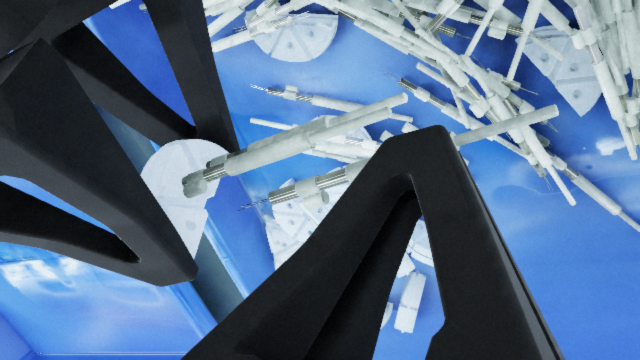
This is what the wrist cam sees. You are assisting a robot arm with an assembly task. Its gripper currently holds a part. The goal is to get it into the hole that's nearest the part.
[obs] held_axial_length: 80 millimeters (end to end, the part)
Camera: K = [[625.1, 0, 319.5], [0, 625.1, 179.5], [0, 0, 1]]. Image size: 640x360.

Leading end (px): [238, 208]
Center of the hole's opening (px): [190, 224]
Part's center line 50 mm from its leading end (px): [417, 153]
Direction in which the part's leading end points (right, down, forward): [-0.84, 0.26, 0.47]
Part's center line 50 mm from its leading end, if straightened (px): [412, 157]
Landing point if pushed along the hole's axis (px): [193, 222]

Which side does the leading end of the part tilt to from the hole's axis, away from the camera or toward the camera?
Toward

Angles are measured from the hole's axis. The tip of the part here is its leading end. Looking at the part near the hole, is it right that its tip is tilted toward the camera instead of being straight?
Yes

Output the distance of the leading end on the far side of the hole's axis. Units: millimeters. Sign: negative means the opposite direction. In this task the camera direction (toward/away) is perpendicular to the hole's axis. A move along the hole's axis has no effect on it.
1.6

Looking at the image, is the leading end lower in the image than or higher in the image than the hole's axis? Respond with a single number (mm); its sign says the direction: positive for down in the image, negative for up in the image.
-0.4
